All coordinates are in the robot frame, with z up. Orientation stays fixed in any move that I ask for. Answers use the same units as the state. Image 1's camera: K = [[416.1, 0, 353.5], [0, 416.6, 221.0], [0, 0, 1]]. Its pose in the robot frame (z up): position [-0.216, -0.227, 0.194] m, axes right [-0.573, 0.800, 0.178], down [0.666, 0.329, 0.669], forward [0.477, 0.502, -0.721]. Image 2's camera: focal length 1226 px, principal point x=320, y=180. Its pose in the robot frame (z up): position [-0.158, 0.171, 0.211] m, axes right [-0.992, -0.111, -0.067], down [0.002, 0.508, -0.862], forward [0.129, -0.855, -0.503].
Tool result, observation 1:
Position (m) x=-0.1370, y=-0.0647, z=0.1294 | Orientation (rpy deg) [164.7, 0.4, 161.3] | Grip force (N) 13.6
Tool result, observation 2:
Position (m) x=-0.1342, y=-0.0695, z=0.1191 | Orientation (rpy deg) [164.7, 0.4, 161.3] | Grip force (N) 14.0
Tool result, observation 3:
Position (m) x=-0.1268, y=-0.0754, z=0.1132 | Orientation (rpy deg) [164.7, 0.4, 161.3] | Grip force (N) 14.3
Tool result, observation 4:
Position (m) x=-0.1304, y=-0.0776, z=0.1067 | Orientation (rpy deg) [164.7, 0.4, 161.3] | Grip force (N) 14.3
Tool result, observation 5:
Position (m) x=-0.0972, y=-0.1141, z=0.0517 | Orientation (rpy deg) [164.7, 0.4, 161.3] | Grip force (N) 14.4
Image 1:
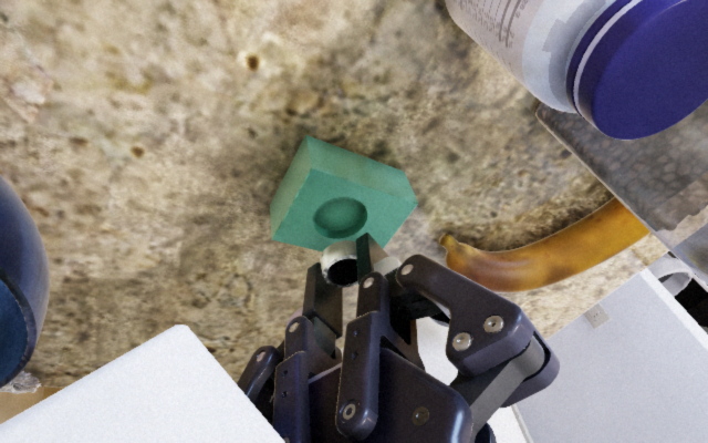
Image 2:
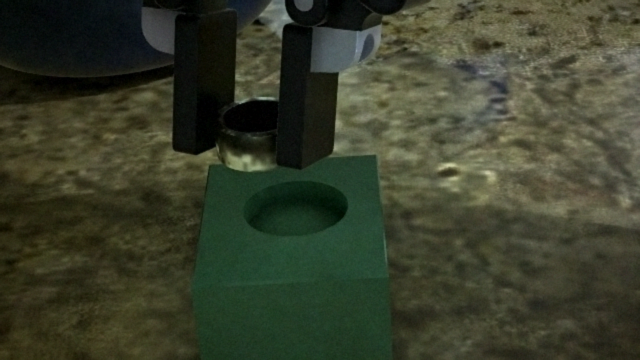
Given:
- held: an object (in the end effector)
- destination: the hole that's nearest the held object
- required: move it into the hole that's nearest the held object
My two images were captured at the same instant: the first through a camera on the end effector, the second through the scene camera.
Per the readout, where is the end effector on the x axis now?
-0.0972

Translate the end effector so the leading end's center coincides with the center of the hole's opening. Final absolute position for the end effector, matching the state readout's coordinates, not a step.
x=-0.1048, y=-0.1173, z=0.0317

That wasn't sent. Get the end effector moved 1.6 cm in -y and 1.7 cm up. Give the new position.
x=-0.0972, y=-0.1301, z=0.0687

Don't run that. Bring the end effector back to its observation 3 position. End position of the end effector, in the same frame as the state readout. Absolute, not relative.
x=-0.1268, y=-0.0754, z=0.1132
